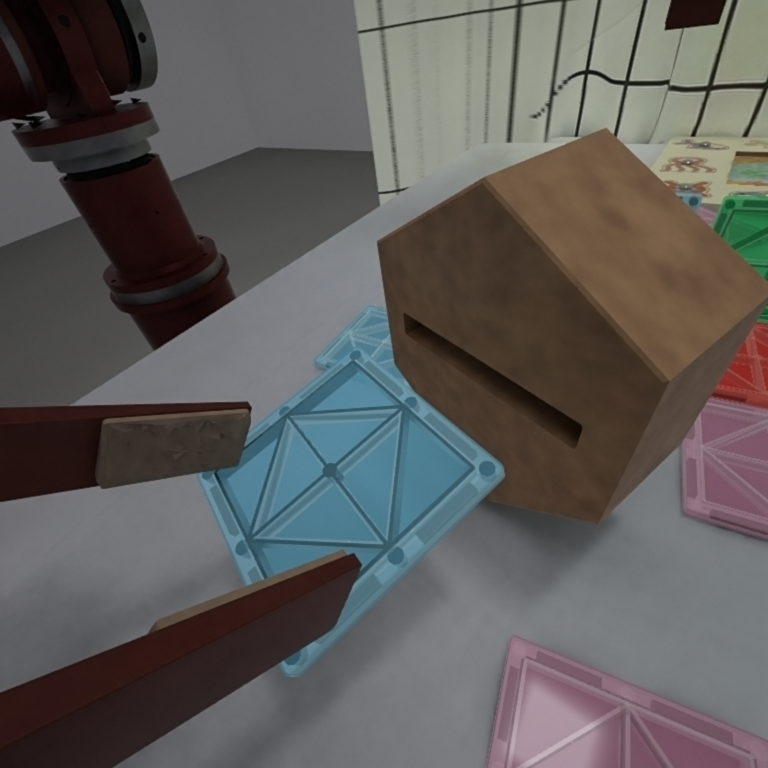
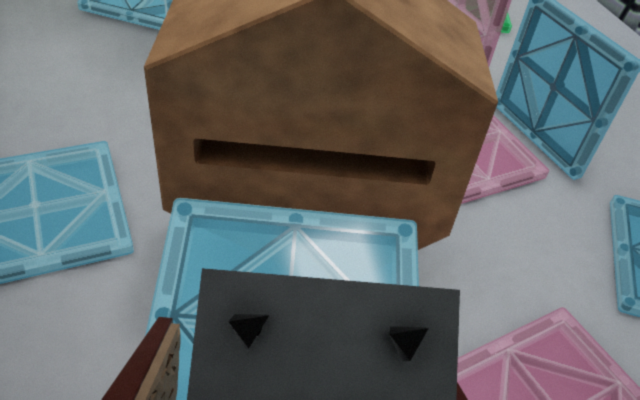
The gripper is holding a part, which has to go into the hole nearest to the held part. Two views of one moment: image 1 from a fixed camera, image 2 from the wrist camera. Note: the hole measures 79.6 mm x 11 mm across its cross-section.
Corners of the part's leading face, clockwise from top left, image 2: (176, 196), (415, 219), (410, 228), (178, 206)
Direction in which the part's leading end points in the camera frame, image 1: [0.75, -0.63, 0.19]

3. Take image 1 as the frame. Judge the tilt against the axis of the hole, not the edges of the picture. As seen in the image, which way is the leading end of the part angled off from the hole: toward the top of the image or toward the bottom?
top

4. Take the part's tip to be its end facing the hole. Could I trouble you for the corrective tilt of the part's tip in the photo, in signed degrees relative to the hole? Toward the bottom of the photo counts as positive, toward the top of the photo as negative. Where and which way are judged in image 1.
+8°
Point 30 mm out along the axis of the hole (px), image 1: (406, 413)
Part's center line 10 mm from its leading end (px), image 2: (293, 241)
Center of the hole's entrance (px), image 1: (475, 369)

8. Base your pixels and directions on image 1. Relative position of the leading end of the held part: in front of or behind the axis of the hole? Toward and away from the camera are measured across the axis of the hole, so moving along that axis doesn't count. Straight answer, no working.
Behind
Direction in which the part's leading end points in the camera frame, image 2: [0.06, -0.85, 0.53]
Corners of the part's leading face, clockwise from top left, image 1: (357, 344), (504, 465), (505, 474), (362, 354)

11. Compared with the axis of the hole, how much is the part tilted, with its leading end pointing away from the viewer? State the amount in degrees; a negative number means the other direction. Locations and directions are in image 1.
-10
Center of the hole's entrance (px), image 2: (314, 162)
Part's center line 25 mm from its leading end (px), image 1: (363, 448)
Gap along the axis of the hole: 21.1 mm
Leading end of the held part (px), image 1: (419, 399)
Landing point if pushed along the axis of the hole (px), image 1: (466, 370)
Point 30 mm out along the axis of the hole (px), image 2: (309, 229)
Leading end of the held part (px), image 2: (296, 212)
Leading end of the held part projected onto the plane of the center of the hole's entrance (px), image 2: (300, 167)
